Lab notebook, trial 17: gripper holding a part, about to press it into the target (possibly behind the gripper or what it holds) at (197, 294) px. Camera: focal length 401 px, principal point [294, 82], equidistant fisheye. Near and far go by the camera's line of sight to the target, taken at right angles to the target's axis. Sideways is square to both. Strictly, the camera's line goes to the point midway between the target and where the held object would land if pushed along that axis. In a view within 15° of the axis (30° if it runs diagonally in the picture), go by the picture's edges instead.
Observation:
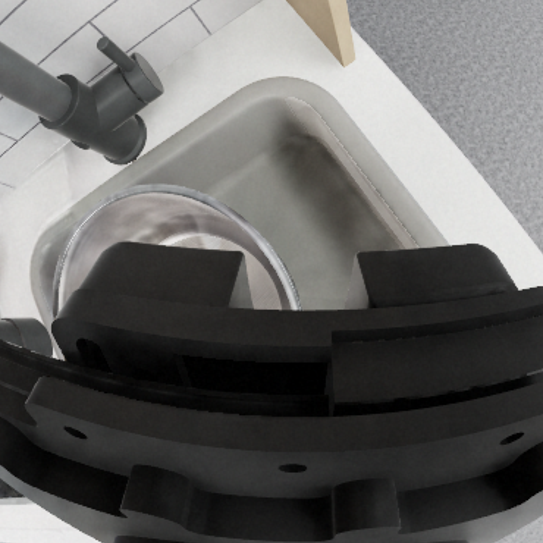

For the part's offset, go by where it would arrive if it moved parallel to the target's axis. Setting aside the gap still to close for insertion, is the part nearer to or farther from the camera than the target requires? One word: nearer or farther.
nearer
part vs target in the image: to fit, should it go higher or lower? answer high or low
high
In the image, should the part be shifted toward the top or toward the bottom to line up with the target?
Toward the top
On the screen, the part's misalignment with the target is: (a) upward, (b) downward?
(b) downward
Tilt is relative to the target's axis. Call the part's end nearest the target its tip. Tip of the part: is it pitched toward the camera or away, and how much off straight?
Toward, 2.1°
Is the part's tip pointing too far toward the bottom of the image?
No
